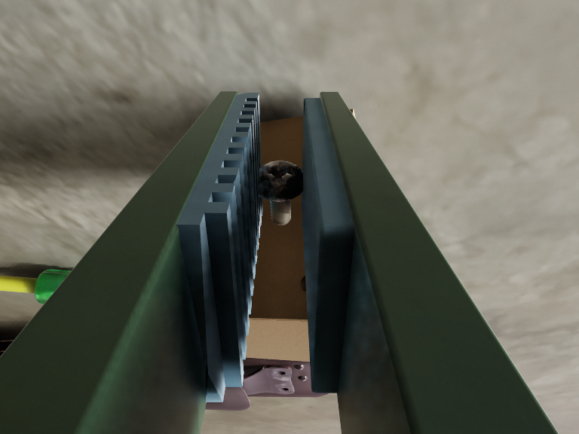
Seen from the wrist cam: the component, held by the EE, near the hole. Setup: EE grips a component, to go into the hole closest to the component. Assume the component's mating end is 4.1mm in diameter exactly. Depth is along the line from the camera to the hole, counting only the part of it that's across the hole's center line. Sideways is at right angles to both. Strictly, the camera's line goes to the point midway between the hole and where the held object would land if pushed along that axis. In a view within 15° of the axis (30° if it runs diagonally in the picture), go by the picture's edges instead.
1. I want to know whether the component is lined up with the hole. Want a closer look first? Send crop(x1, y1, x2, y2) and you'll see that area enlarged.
crop(170, 140, 380, 350)
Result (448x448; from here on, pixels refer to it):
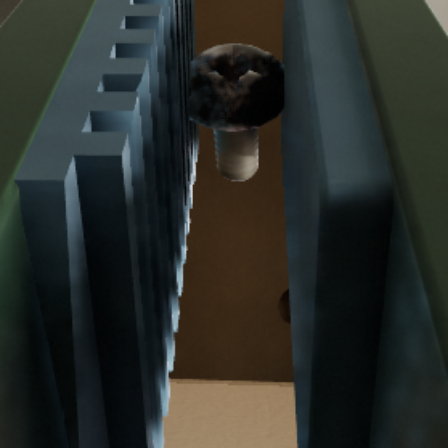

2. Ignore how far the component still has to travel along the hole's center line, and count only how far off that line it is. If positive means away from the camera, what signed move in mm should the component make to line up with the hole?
-2 mm

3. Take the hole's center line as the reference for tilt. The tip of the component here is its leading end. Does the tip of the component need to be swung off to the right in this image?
Yes.
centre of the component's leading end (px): (237, 167)
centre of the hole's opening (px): (300, 304)
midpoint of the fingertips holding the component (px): (234, 30)
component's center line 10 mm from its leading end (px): (234, 95)
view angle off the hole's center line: 34°
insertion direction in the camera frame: [0.29, 0.63, 0.72]
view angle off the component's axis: 41°
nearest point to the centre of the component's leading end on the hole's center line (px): (239, 179)
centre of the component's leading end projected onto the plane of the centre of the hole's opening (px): (298, 292)
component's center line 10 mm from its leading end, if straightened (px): (204, 98)
